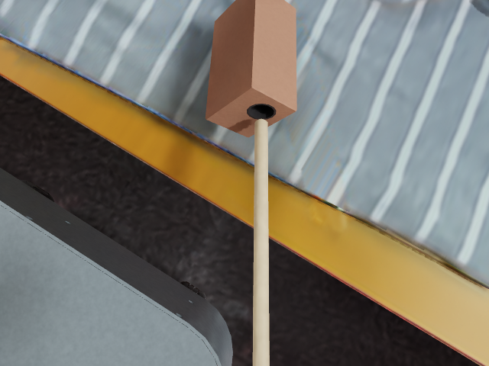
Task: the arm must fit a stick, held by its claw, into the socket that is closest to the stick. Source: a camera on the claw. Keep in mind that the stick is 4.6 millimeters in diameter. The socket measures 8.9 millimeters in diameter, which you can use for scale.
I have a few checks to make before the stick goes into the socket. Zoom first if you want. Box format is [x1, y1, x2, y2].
[180, 70, 310, 200]
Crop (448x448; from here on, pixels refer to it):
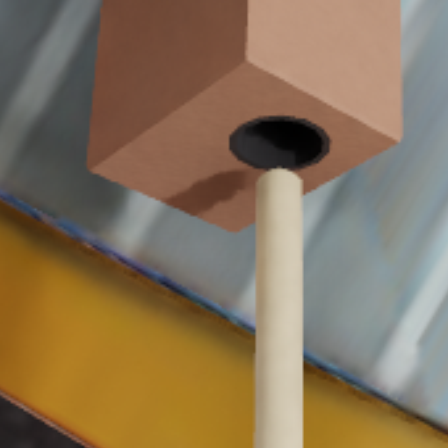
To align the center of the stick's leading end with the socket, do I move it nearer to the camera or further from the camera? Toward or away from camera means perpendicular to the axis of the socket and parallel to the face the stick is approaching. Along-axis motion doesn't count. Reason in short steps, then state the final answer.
Leading end at (279, 174), socket at (279, 144)
Gap along the axis ≈ 2.6 mm
Pushed straight in, it lands at (279, 153)
Its miss has a component of 8.4 px further from the camera
Scale that way ≈ 5.36 px/mm
Offset = 8.4 / 5.36 = 1.6 mm
So: Nearer
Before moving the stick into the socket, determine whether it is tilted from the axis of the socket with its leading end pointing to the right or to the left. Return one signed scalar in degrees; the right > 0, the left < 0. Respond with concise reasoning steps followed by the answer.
Leading end at (279, 174)
20 mm back along its center line: (278, 355)
If it were straight, that would be at (273, 355)
The difference has a component of 5.6 px to the right
At about 10.47 px/mm, that's 5.6 / 10.47 = 0.5 mm
Its tail end leans asin(0.5 / 20) = 1° that way, so its leading end points to the left
So: -1
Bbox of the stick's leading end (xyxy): [256, 162, 301, 186]
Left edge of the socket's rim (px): (235, 143)
